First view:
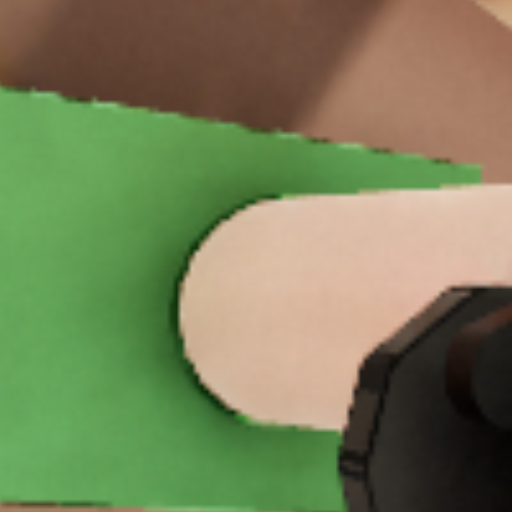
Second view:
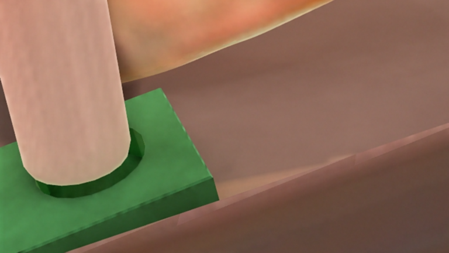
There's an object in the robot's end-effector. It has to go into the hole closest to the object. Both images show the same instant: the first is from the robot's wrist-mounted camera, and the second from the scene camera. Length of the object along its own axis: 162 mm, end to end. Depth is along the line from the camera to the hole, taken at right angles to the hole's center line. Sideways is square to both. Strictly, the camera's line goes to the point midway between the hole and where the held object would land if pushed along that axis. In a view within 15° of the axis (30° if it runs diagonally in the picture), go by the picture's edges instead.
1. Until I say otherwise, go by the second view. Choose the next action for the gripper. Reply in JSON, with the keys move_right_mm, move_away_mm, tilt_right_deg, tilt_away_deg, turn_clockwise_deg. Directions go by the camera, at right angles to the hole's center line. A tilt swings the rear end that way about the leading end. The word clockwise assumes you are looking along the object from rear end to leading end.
{"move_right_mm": 3.0, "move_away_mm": -0.1, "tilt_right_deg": -9, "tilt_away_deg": -3, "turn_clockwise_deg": 0}
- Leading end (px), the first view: (275, 309)
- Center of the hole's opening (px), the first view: (286, 310)
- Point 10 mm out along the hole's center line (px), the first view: (314, 314)
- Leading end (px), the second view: (78, 157)
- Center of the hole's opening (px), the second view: (89, 159)
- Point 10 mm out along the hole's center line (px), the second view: (80, 135)
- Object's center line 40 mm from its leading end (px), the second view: (54, 44)
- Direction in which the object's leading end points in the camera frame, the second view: [0.08, 0.86, 0.51]
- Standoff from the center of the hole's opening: 2.5 mm
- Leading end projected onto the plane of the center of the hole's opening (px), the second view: (81, 163)
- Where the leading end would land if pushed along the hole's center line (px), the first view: (268, 308)
